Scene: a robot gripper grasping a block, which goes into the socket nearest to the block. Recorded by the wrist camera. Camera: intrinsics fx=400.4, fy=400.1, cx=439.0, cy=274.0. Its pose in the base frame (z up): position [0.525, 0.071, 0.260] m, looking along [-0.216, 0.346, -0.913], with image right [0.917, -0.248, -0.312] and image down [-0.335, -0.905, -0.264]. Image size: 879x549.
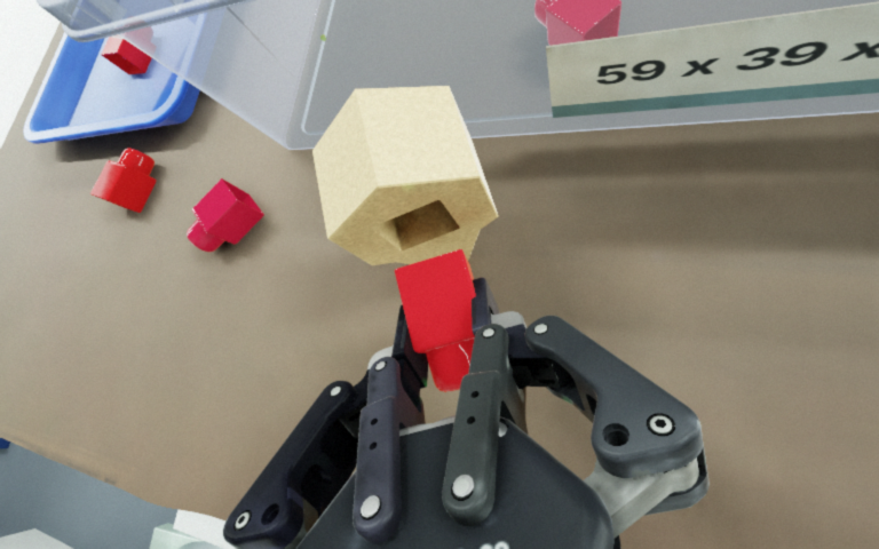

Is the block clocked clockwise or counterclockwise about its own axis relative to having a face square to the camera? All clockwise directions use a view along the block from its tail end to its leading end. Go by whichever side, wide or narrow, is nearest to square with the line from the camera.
Counterclockwise

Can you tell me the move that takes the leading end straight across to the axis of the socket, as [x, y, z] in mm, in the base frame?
[-3.1, 0.0, -1.8]

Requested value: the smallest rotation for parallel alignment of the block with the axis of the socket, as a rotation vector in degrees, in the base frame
[-6, 0, 2]

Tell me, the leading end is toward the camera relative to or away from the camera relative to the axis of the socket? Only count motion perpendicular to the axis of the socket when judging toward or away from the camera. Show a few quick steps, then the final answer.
Leading end at [434, 266], socket at [418, 227]
Gap along the axis ≈ 23.5 mm
Pushed straight in, it lands at [422, 224]
Its miss has a component of 2.4 px toward the camera
Scale that way ≈ 0.94 px/mm
Offset = 2.4 / 0.94 = 2.6 mm
Answer: Toward

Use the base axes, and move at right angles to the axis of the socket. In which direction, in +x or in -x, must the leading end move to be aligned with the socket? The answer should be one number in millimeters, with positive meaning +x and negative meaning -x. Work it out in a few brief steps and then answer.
Move right ≈ -2.5 mm, along [0.97, 0.00, -0.25]
Move away from the camera ≈ 2.5 mm, along [-0.25, 0.00, -0.97]
x: -2.5 × 0.97 + 2.5 × -0.25 = -3.0 mm
Answer: -3.0

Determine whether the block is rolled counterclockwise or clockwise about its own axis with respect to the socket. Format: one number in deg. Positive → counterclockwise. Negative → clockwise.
-7

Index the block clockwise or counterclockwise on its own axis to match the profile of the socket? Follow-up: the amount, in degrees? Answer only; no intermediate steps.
Counterclockwise, 7°

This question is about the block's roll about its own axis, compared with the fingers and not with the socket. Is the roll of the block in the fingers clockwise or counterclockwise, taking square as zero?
Clockwise

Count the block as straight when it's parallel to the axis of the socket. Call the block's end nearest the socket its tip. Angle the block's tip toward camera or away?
away

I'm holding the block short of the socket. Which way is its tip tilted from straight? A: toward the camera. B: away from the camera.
A

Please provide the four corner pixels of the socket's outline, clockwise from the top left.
[370, 227], [439, 199], [460, 228], [400, 251]

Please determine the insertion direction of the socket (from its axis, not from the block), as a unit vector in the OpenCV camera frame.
[-0.25, -0.90, 0.35]

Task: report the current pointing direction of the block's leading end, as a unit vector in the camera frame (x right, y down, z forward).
[-0.25, -0.94, 0.24]

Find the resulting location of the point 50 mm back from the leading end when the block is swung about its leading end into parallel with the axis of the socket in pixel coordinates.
[462, 370]

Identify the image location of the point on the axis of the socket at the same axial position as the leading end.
[429, 270]

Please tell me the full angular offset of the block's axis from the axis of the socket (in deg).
7°

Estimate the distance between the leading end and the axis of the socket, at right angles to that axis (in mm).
3.6 mm
